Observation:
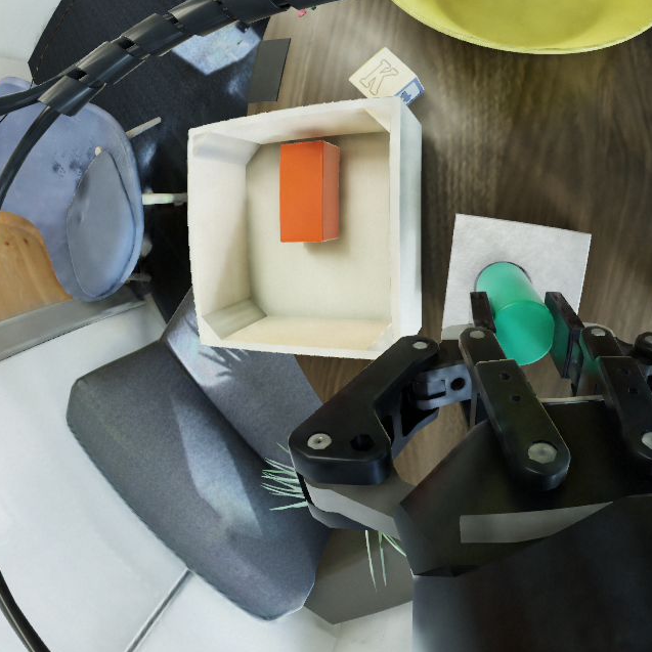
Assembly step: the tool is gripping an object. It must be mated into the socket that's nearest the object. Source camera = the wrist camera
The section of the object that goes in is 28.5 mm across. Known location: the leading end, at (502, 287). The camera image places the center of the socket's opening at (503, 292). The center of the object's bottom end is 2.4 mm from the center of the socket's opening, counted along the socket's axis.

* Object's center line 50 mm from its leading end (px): (516, 324)
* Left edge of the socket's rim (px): (472, 291)
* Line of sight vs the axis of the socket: 11 deg
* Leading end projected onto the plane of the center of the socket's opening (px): (502, 287)

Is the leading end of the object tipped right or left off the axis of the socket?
Left

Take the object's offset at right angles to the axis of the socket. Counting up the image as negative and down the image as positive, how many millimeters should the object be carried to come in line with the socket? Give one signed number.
+3 mm

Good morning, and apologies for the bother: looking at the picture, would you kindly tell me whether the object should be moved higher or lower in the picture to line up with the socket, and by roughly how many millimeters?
Lower, by 3 mm

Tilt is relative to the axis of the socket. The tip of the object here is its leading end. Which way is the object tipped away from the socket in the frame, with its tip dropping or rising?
rising
